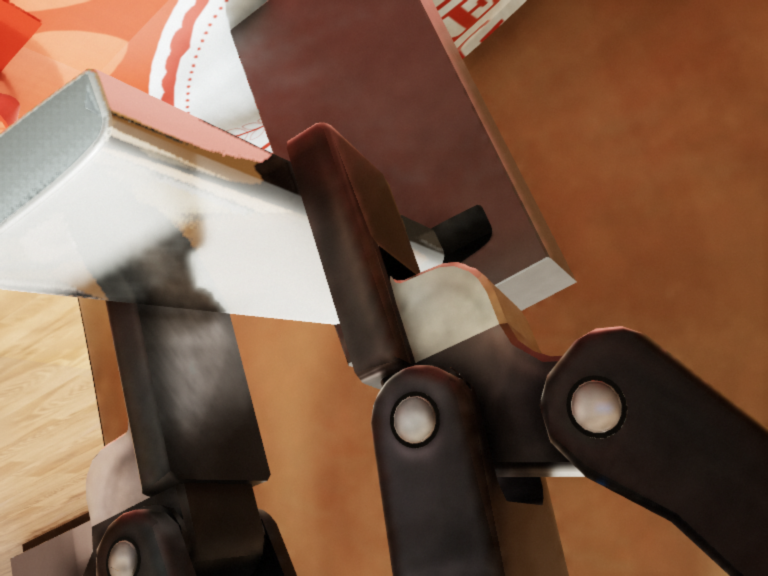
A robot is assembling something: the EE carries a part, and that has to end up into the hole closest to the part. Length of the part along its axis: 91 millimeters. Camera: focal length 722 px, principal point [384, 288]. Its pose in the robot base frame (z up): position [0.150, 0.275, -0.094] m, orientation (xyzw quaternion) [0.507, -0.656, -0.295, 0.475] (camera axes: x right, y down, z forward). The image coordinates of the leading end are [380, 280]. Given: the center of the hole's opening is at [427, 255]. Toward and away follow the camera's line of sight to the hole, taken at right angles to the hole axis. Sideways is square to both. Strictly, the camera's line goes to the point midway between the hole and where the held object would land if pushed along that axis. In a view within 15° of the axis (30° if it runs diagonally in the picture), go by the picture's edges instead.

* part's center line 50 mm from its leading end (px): [242, 245]
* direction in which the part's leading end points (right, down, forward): [0.42, 0.10, 0.90]
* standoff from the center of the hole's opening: 10.1 mm
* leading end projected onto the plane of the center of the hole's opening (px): [401, 289]

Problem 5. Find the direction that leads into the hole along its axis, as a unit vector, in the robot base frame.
[-0.89, -0.45, 0.00]

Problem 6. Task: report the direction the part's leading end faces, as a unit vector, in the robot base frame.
[-0.89, -0.45, -0.12]

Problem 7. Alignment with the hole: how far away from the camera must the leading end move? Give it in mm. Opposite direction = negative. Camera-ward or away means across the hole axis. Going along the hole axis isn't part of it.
-1.9

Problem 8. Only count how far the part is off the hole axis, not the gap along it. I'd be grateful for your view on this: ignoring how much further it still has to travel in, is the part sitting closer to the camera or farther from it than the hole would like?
farther

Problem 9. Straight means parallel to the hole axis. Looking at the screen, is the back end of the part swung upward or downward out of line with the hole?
downward

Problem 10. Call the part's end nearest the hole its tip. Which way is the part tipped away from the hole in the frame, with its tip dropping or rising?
rising

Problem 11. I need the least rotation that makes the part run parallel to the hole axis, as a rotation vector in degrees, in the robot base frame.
[-3, 6, 0]

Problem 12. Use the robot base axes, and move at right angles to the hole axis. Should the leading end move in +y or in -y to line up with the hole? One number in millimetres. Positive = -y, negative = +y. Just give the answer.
7.7

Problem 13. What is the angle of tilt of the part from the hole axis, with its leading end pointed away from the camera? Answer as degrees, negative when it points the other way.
5.6

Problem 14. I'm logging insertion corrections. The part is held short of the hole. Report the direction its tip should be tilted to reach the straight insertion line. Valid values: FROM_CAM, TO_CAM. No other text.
TO_CAM
